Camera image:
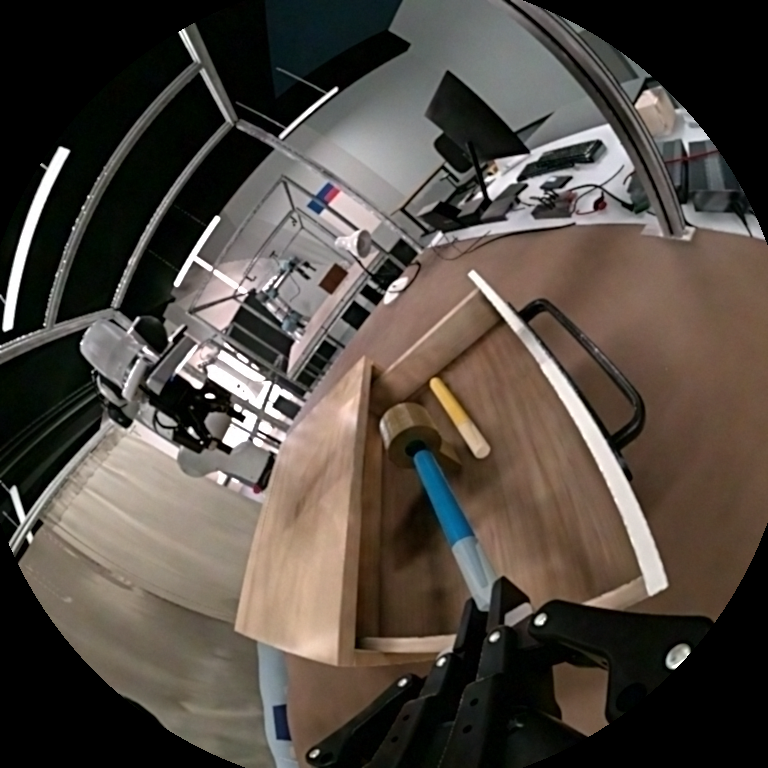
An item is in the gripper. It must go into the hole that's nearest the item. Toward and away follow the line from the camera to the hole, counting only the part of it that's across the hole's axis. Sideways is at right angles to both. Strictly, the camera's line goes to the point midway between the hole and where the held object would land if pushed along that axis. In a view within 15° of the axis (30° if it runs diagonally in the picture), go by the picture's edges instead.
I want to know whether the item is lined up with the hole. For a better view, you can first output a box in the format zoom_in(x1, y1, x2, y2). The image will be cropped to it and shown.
zoom_in(350, 440, 450, 540)
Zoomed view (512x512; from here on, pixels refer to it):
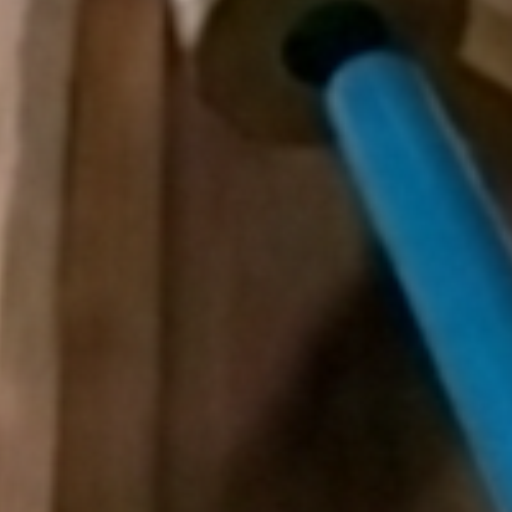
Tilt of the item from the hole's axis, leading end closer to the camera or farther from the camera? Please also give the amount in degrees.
7° farther
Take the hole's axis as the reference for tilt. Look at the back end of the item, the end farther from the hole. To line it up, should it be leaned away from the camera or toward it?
Away
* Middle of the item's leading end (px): (368, 83)
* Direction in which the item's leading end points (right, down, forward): [-0.15, -0.33, 0.93]
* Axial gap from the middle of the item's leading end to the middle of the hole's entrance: 11.2 mm
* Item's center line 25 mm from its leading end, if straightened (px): (417, 195)
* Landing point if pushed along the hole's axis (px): (348, 38)
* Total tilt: 7°
